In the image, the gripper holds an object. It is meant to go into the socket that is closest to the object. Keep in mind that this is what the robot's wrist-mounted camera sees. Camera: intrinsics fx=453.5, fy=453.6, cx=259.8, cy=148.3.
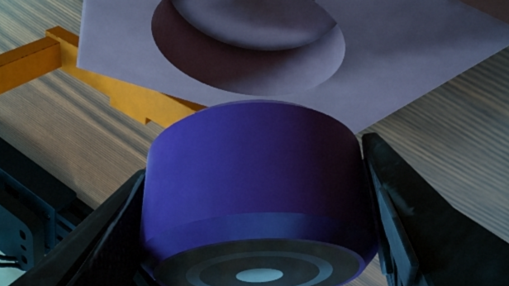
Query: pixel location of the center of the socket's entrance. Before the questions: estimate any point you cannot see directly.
(247, 48)
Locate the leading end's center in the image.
(254, 154)
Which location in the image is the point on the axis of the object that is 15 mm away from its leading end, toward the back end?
(257, 217)
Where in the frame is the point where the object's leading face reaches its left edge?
(156, 153)
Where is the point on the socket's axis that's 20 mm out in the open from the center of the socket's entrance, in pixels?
(236, 119)
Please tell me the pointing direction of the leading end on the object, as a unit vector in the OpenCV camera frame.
[-0.04, -0.85, 0.52]
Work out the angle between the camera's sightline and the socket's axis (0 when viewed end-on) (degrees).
56
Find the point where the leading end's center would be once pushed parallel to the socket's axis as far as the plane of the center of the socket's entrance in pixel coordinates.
(268, 47)
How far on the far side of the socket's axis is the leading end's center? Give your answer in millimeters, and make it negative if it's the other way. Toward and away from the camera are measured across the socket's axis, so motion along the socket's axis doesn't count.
-1.7
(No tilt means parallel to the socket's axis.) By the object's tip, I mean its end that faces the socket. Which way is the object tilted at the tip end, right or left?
Left
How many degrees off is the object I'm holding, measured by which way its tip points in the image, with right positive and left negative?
-8°
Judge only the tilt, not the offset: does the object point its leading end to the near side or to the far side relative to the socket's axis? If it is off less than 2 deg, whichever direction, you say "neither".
far side
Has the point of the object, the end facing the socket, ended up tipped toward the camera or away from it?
Away from it
